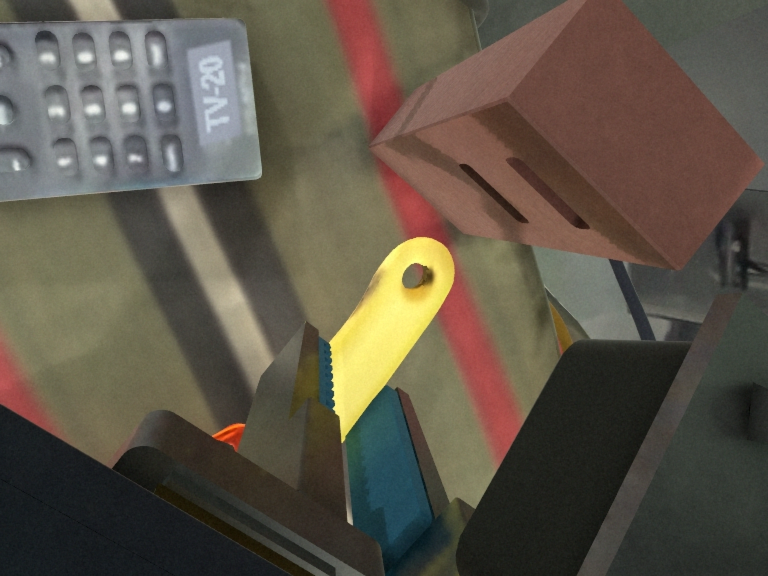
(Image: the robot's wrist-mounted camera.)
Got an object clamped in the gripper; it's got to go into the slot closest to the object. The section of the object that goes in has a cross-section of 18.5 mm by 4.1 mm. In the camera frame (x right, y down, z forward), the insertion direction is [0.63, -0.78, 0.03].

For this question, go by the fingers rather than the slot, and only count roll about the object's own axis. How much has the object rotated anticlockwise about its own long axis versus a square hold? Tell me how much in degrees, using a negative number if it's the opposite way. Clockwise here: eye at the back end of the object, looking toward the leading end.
-17

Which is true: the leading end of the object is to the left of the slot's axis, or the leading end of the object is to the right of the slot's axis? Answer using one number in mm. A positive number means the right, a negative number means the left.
-2

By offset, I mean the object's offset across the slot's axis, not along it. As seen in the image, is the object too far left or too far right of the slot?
Too far left
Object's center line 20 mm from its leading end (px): (391, 314)

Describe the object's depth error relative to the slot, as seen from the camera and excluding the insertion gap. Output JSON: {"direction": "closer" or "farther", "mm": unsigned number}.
{"direction": "closer", "mm": 2}
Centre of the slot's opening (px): (494, 194)
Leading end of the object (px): (441, 243)

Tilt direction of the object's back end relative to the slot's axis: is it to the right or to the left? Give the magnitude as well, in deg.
4 degrees right

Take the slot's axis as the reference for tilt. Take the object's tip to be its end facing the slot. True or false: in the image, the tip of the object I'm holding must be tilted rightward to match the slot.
True
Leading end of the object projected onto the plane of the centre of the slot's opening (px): (487, 186)

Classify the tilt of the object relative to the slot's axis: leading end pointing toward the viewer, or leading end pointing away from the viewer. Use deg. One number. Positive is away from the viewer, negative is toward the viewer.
0
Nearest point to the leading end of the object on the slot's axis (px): (448, 250)

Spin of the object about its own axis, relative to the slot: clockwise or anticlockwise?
Clockwise
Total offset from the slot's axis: 3 mm
